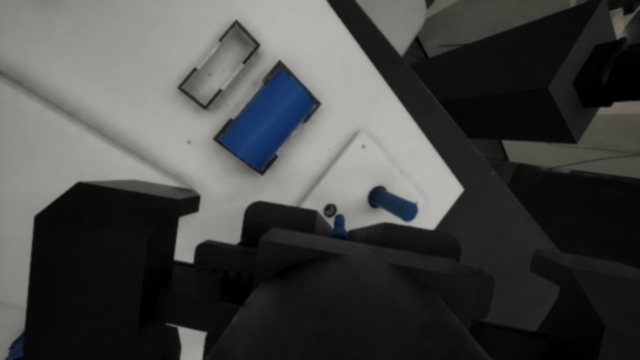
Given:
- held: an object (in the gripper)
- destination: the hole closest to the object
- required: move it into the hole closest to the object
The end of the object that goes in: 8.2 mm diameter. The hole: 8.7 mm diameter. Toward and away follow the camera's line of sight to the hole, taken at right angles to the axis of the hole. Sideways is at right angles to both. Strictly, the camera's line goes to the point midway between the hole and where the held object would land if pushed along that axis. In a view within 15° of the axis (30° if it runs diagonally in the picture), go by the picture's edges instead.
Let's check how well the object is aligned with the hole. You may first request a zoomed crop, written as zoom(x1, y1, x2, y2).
zoom(290, 180, 390, 280)
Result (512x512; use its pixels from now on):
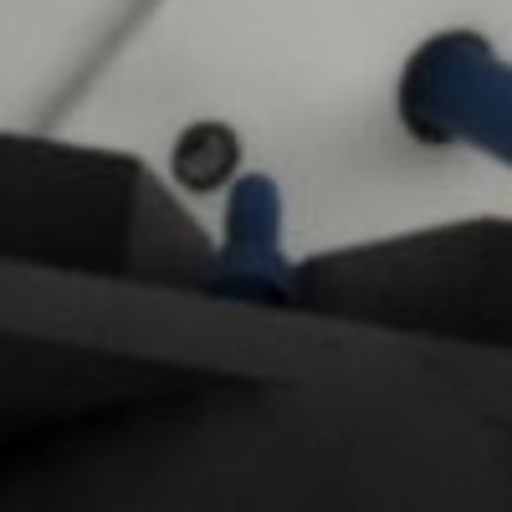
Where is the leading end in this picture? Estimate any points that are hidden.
[254, 196]
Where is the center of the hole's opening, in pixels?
[206, 156]
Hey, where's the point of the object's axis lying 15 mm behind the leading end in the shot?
[251, 253]
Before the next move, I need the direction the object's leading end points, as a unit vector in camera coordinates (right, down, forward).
[0.12, -0.38, 0.92]
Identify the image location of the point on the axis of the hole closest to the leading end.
[250, 197]
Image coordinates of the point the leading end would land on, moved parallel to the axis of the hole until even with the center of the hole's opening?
[209, 155]
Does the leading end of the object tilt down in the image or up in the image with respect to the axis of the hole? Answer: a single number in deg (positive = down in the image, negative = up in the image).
-25
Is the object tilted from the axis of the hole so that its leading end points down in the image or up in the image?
Up
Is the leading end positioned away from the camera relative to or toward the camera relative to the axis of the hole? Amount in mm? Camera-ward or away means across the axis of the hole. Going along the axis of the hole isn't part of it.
0.4 mm away
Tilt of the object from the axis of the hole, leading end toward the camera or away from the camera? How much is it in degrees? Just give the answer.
14° away
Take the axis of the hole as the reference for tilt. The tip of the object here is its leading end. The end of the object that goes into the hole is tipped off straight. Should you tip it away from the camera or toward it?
toward
